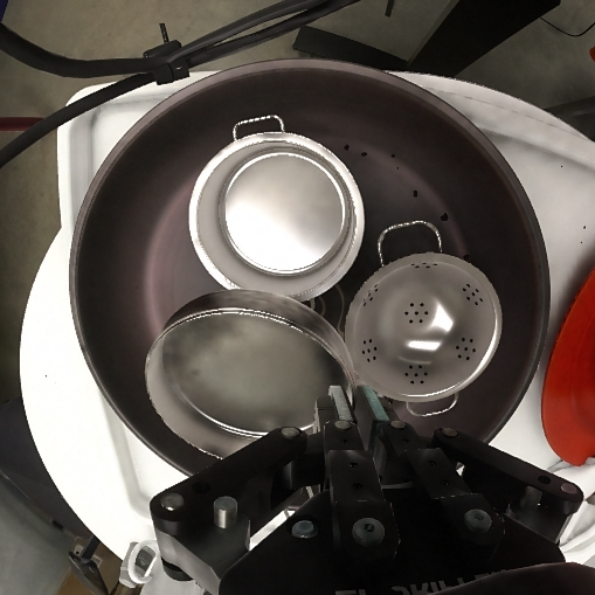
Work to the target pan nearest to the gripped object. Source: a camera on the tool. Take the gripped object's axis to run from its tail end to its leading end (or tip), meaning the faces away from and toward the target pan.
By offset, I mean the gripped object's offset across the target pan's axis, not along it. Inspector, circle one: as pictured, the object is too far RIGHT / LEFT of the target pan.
Left
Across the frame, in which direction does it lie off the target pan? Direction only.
left
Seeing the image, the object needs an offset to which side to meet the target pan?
The right
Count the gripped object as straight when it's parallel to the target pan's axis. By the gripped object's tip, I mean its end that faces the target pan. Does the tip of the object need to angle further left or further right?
Further right
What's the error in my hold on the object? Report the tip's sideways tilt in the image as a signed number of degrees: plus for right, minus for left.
-5°
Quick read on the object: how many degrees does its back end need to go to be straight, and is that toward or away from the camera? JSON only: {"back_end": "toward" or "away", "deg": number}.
{"back_end": "toward", "deg": 7}
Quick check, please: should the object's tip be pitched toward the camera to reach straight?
No
